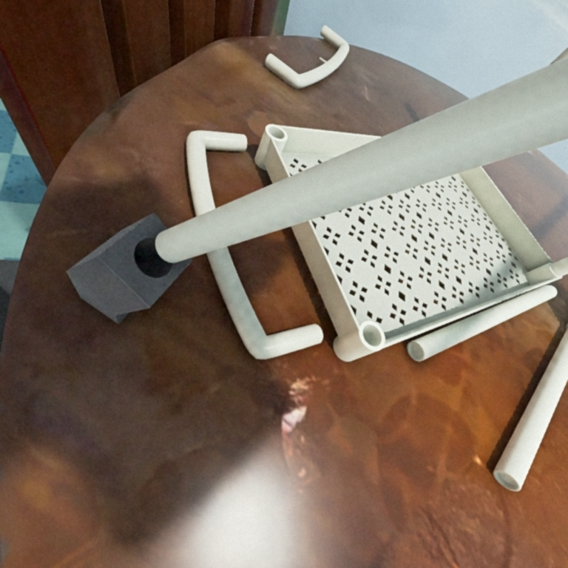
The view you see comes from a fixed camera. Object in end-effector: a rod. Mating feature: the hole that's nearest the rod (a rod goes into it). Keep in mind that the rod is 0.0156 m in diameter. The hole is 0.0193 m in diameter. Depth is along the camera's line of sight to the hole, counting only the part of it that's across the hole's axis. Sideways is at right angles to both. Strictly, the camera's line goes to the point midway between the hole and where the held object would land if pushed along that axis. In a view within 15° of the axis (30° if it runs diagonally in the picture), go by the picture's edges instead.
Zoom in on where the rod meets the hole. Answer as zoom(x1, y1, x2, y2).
zoom(110, 170, 260, 320)
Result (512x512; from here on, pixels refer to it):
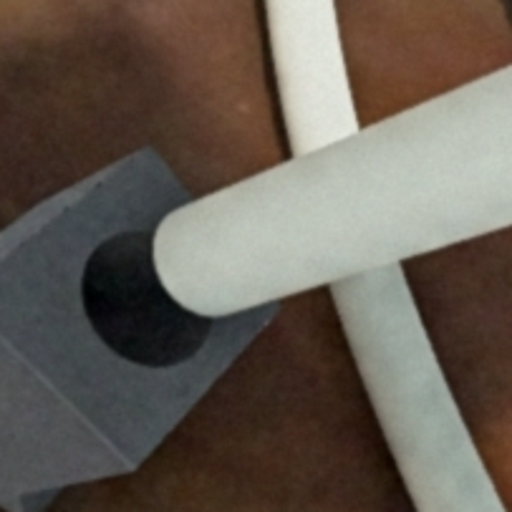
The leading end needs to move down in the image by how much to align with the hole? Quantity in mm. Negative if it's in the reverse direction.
2.1
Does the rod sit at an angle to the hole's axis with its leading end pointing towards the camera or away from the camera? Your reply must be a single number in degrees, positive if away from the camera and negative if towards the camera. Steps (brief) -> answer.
If it were straight, the rod would be seen about 37° from end-on
It's seen about 38° from end-on
Its back end leans 38 - 37 = 1° away from the camera, so its leading end points towards the camera
Answer: -1
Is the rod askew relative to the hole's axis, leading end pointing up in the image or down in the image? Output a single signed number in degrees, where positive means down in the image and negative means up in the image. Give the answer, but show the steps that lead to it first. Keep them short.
Leading end at [204, 261]
50 mm back along its center line: [474, 161]
If it were straight, that would be at [470, 156]
The difference has a component of 6.2 px down in the image
At about 9.26 px/mm, that's 6.2 / 9.26 = 0.7 mm
Its back end leans asin(0.7 / 50) = 1° that way, so its leading end points up in the image
Answer: -1
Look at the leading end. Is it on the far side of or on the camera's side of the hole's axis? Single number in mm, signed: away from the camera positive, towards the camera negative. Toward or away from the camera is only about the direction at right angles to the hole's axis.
6.6
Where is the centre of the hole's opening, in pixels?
[150, 299]
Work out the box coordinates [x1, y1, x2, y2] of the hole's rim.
[80, 230, 213, 367]
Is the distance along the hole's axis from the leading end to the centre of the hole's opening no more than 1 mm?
No
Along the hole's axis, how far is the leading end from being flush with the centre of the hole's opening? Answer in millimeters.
5.4 mm
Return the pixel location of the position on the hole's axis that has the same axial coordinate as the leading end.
[173, 290]
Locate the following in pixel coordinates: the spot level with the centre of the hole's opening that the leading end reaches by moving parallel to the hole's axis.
[182, 270]
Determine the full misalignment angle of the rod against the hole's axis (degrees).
1°
